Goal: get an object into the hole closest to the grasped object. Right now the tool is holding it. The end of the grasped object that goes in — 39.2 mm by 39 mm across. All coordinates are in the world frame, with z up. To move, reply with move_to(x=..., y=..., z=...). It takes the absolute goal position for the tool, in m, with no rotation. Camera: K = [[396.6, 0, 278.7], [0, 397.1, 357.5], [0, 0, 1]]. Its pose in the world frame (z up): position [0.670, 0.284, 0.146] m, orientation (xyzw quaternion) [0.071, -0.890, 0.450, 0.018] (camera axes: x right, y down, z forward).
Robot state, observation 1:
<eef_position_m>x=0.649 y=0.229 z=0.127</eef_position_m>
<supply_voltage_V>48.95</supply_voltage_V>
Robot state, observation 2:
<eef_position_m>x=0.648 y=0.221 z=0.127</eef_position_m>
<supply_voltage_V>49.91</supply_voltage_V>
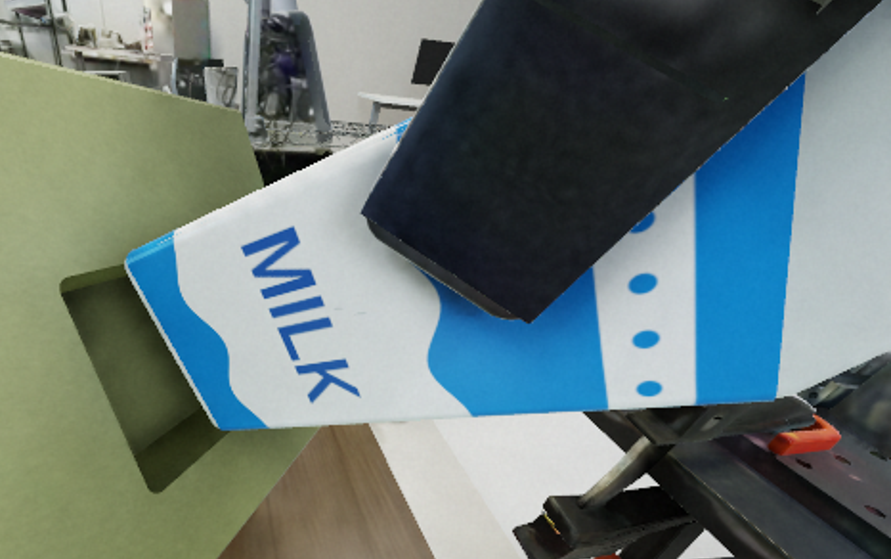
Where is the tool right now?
x=0.648 y=0.221 z=0.127
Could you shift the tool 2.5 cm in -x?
move_to(x=0.623, y=0.221, z=0.127)
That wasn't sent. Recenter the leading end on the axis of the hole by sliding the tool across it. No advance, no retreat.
move_to(x=0.650, y=0.234, z=0.124)
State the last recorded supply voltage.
49.91 V
